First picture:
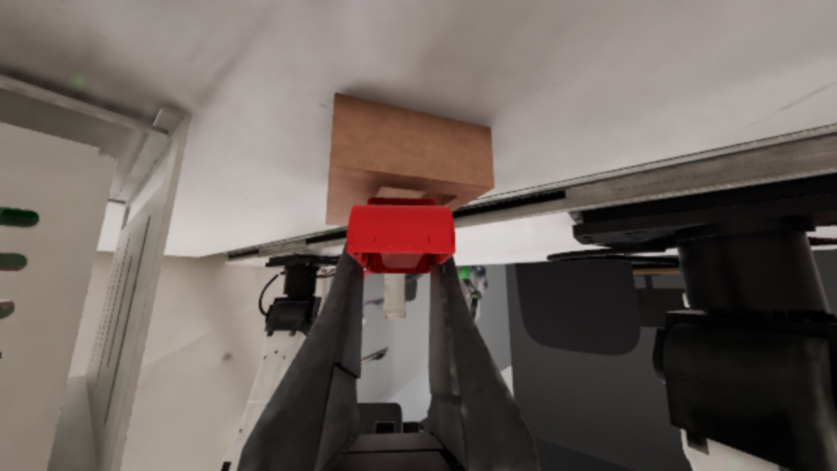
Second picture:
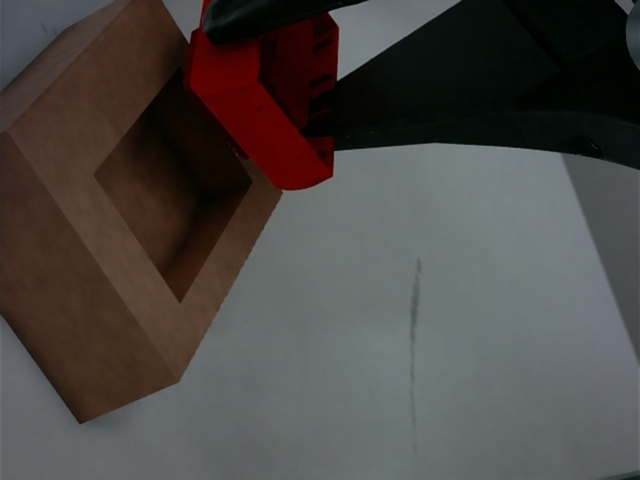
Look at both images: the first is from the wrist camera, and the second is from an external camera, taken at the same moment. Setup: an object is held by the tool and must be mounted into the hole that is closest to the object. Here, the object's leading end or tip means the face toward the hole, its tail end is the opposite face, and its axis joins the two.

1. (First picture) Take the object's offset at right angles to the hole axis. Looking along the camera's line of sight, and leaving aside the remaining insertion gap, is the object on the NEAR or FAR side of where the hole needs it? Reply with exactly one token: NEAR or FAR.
NEAR

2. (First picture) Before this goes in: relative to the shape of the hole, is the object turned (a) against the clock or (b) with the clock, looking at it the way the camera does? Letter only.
a

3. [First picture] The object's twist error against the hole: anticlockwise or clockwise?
The twist error is anticlockwise.

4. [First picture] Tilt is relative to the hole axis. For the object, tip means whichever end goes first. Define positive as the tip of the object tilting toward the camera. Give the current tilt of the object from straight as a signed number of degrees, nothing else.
-3

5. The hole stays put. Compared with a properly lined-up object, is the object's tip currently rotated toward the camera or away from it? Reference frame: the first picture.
The tip is rotated 3° away from the camera.

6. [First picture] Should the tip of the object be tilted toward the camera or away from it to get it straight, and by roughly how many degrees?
Toward the camera, 3°
